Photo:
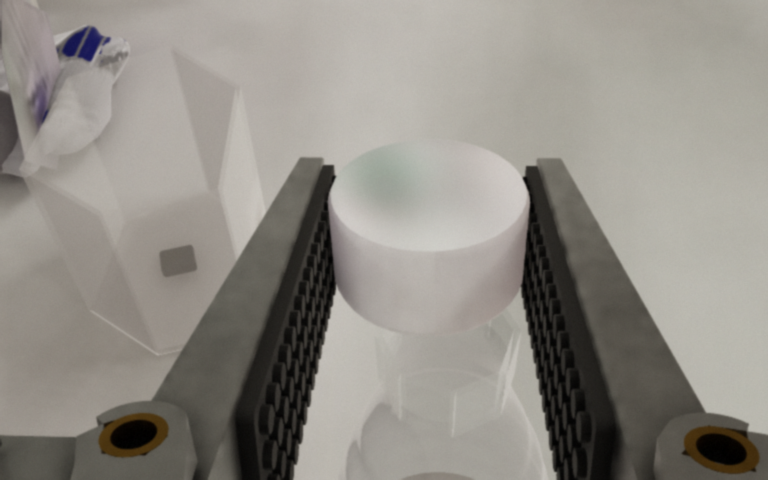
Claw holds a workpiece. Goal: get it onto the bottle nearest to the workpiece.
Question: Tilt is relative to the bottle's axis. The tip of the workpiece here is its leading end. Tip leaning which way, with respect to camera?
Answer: Toward the camera.

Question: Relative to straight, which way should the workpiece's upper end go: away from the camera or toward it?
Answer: Its upper end should go toward the camera.

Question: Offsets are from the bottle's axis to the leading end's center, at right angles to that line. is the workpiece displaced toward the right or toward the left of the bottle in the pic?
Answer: toward the left

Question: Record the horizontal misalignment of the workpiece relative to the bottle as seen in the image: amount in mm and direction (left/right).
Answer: 3.9 mm left

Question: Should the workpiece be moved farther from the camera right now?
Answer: No

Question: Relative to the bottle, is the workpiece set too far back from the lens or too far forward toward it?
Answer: Too far back from the lens, 1.2 mm.

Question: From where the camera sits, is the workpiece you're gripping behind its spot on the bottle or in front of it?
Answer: Behind
